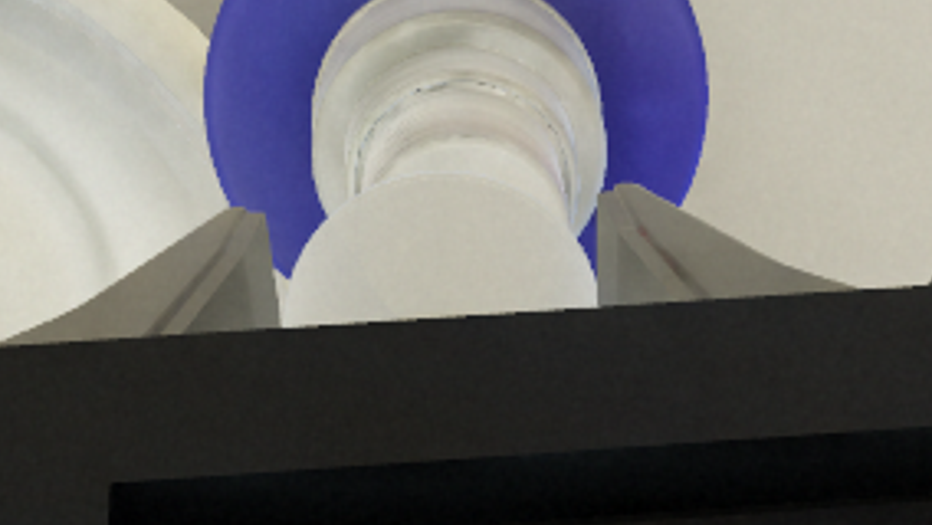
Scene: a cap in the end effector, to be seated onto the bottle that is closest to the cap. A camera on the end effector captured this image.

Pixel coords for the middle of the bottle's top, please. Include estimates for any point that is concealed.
(465, 241)
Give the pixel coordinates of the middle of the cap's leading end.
(443, 322)
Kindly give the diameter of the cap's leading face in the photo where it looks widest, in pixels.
317 px
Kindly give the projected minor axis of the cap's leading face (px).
300 px
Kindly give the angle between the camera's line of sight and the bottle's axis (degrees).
16°
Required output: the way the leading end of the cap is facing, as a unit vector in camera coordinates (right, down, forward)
[-0.07, -0.24, 0.97]
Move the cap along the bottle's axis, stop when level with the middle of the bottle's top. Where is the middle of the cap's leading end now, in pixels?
(437, 219)
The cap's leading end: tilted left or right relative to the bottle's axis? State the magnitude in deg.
Right, 1°
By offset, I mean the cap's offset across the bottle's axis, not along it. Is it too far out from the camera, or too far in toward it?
Too far in toward the camera, 2 mm.
